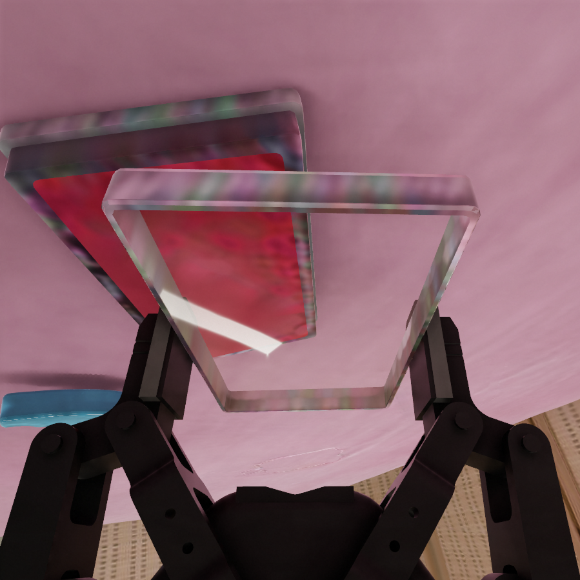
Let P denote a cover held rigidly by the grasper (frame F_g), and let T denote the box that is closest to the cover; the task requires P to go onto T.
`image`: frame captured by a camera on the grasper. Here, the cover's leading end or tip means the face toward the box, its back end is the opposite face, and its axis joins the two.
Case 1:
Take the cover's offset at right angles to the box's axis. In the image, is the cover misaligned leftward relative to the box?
No
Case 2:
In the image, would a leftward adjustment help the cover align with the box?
Yes
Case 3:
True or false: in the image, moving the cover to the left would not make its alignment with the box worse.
True
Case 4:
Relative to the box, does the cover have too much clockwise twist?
Yes.
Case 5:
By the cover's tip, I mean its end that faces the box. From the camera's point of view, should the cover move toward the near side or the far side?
Toward the far side.
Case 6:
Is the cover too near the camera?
Yes
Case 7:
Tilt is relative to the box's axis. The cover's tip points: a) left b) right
b
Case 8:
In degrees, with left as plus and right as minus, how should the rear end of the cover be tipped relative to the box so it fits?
-10.6°
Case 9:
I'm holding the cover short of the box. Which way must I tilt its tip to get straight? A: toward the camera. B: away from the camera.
A
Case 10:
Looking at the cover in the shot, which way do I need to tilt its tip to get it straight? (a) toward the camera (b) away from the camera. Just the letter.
a
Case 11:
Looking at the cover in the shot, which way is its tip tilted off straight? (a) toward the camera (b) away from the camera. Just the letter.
b
